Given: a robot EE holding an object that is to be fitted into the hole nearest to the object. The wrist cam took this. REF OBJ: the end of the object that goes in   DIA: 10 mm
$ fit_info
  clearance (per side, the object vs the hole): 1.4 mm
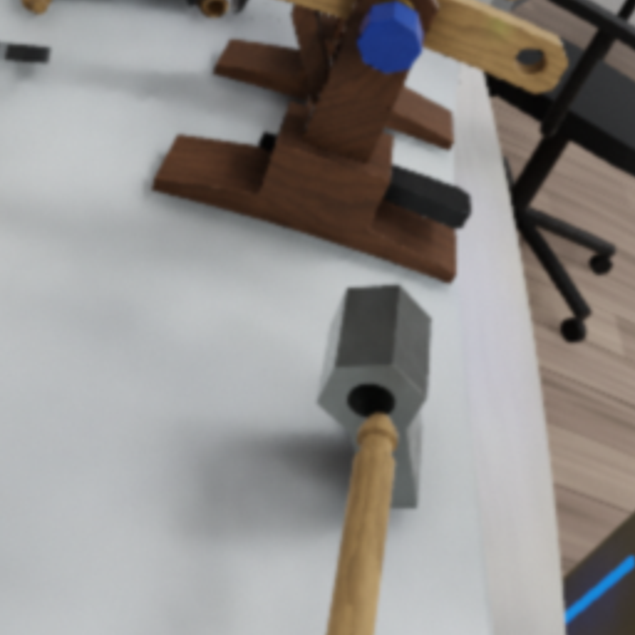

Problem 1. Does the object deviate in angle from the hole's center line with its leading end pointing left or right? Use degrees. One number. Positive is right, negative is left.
1
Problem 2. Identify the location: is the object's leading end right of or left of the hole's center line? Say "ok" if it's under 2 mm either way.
Right
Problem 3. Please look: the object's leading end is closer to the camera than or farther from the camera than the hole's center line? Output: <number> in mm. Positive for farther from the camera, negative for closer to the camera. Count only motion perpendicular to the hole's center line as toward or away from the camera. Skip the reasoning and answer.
-2.4
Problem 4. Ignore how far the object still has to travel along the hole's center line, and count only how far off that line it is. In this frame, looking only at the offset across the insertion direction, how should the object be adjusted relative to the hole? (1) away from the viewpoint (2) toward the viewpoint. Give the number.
1
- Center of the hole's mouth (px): (371, 401)
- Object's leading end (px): (379, 420)
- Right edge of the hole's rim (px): (395, 404)
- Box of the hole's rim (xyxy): [346, 383, 395, 418]
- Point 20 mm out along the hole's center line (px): (364, 456)
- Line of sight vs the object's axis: 44°
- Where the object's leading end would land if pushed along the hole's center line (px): (382, 396)
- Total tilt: 2°
